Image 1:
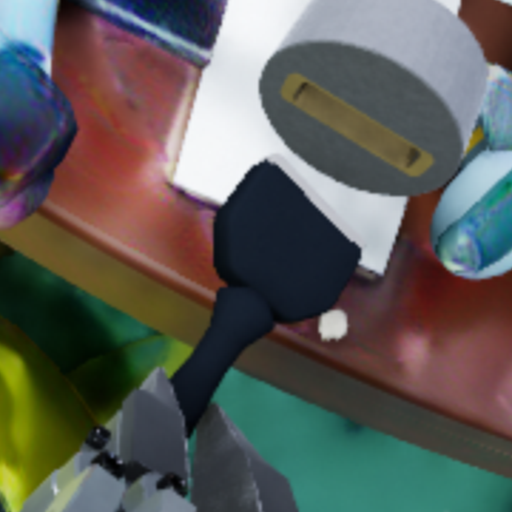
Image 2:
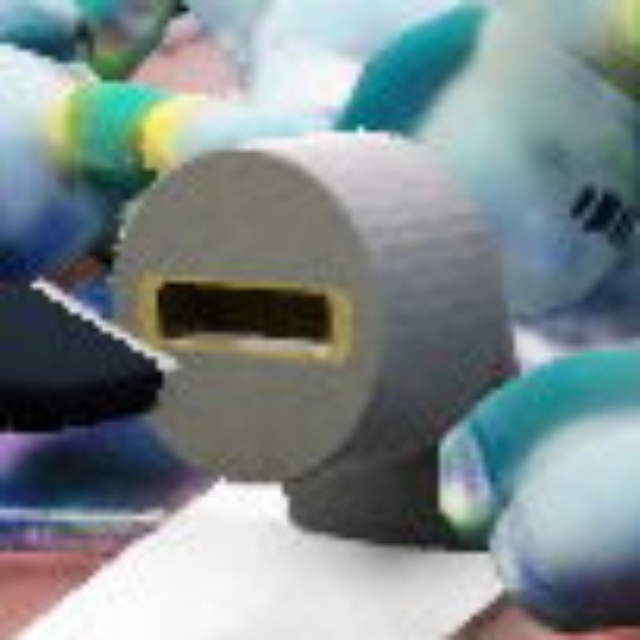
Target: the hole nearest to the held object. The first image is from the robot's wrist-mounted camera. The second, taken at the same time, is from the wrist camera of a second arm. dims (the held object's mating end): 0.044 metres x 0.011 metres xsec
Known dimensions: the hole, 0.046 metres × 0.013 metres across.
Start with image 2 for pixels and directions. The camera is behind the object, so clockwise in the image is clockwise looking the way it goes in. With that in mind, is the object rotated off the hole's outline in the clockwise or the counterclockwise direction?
It's rotated off in the clockwise direction.

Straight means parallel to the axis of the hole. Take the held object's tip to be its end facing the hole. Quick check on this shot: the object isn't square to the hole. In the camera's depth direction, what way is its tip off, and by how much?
Toward the camera, 4°
